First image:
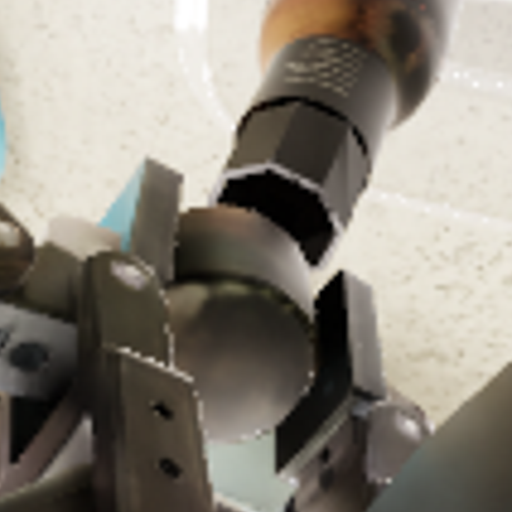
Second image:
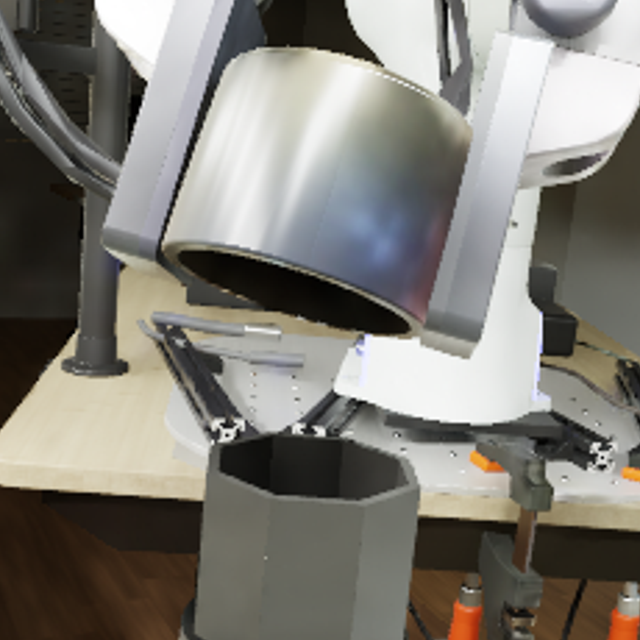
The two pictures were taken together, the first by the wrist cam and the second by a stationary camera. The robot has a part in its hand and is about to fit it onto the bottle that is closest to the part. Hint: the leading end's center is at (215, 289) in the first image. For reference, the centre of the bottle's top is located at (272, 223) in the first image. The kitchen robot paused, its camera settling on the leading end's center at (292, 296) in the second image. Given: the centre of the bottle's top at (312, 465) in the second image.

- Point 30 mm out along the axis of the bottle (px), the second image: (335, 229)
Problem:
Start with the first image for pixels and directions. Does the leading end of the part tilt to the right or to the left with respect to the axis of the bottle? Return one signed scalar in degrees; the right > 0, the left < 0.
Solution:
-13
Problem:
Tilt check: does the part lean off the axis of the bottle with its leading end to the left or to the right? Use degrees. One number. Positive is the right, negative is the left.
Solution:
-13
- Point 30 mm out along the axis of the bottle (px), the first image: (224, 328)
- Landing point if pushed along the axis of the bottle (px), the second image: (277, 464)
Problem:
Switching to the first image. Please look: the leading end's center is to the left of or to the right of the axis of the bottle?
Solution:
Left
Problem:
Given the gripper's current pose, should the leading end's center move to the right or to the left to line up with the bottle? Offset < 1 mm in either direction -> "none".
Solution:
Right
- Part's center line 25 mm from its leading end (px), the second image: (350, 107)
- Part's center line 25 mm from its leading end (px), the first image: (214, 367)
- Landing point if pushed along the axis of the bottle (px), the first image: (250, 216)
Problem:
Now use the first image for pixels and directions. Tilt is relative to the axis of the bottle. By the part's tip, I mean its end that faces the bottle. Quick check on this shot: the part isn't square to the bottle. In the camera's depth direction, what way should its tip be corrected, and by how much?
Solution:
Toward the camera, 18°
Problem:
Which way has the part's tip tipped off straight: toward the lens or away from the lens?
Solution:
Away from the lens, by 18°.
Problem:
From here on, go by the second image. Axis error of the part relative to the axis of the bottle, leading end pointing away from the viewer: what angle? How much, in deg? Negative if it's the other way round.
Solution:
-19
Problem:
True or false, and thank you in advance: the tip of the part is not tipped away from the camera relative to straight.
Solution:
True
